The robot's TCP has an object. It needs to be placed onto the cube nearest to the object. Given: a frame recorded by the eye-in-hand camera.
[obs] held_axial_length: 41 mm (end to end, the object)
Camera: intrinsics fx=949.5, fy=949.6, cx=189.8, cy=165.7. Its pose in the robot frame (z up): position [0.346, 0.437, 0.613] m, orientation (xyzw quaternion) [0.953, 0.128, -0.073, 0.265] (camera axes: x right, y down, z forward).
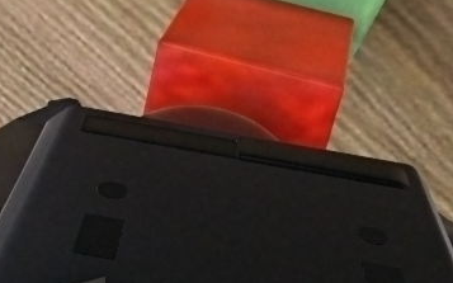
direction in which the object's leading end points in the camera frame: [0.12, -0.70, 0.70]
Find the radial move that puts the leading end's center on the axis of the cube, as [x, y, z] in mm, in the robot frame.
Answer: [2.8, 0.7, 0.0]
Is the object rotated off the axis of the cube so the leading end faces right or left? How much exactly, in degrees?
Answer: 9 deg left
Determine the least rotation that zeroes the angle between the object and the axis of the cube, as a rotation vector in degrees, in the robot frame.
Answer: [-14, -8, 0]
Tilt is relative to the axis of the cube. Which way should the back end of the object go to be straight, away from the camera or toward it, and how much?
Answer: Toward the camera, 13 degrees.
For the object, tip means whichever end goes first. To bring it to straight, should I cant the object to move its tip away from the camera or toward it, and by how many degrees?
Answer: Tip away from the camera, 13°
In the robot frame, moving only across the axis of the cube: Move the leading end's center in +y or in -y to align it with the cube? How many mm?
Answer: 0.7 mm +y
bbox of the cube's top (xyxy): [124, 35, 350, 248]
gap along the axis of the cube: 9.3 mm
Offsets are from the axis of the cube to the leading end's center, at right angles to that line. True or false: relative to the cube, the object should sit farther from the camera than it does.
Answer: False
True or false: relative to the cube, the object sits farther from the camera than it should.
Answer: True
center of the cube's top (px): (230, 146)
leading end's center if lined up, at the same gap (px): (219, 176)
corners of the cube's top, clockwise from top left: (157, 35), (350, 90), (296, 248), (124, 197)
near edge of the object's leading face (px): (230, 105)
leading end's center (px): (200, 174)
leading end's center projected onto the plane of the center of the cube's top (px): (212, 145)
